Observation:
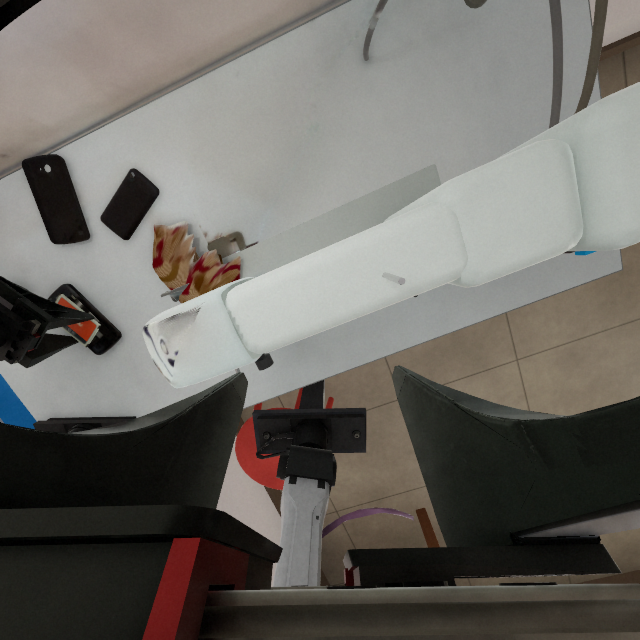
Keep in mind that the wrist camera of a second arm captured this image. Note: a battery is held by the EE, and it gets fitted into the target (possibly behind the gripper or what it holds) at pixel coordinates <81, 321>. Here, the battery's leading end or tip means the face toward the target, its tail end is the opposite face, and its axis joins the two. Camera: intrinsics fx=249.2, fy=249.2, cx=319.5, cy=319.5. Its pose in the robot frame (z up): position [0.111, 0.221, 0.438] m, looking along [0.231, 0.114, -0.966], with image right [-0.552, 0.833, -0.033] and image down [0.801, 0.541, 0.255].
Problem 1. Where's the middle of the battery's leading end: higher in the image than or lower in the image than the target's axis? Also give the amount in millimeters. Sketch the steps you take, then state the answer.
Leading end at x=75, y=320, target at x=81, y=321
Gap along the axis ≈ 6.9 mm
Pushed straight in, it lands at x=78, y=319
Its miss has a component of 2.8 px up in the image
Scale that way ≈ 0.58 px/mm
Offset = 2.8 / 0.58 = 4.8 mm
Final answer: higher, 4.8 mm

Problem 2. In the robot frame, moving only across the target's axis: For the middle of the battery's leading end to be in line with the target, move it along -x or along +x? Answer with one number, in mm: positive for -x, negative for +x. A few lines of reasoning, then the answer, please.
Move down in the image ≈ 4.8 mm, along [0.67, 0.74, 0.00]
Move farther from the camera ≈ -2.7 mm, along [0.74, -0.67, 0.00]
x: 4.8 × 0.67 + -2.7 × 0.74 = 1.2 mm
Final answer: -1.2

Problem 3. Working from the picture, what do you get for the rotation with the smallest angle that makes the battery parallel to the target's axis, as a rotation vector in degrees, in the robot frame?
[-5, 1, 0]

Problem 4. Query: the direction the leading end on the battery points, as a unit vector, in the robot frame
[0.01, 0.09, -1.00]

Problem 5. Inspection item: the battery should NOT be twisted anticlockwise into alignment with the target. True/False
True
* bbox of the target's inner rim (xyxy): [52, 293, 109, 348]
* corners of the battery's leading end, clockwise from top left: x=62, y=292, x=101, y=325, x=87, y=346, x=49, y=315
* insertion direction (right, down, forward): [0.03, -0.26, 0.97]
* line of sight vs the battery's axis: 51°
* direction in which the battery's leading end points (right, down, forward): [0.10, -0.20, 0.98]
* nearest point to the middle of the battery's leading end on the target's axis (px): x=77, y=322
